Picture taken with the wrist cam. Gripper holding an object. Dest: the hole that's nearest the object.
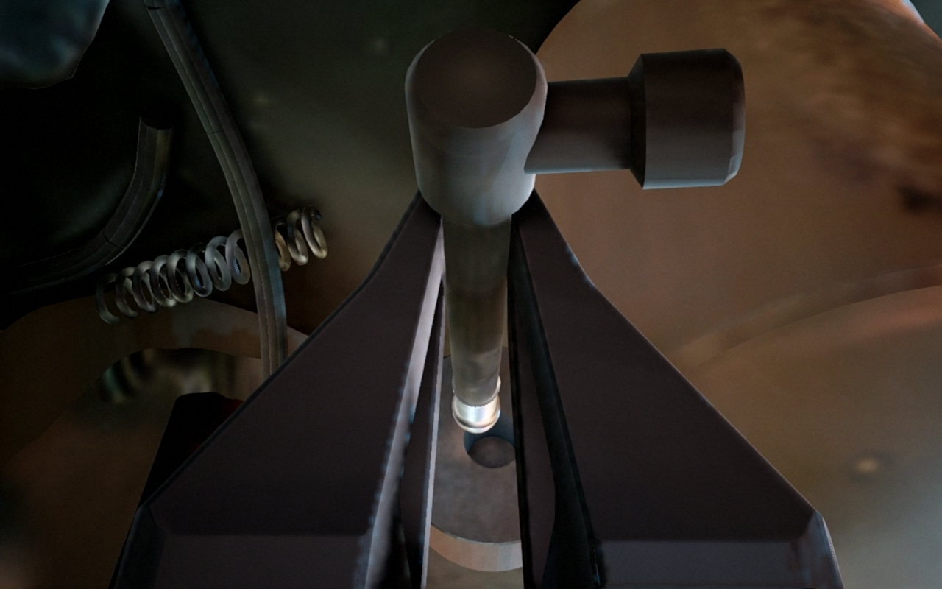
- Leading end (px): (476, 411)
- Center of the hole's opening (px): (493, 439)
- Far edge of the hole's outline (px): (492, 410)
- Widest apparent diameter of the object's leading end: 45 px
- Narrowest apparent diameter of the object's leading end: 44 px
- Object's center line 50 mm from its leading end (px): (475, 360)
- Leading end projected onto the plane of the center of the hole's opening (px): (476, 420)
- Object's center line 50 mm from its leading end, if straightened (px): (474, 339)
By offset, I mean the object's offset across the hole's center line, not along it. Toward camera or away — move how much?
6 mm toward the camera.
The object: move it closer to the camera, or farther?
Closer
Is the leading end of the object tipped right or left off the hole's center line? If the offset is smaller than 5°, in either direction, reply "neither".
neither
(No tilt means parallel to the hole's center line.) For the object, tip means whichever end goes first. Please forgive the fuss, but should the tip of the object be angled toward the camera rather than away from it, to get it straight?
Yes
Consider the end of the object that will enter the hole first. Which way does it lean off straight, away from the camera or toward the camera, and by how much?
Away from the camera, 6°
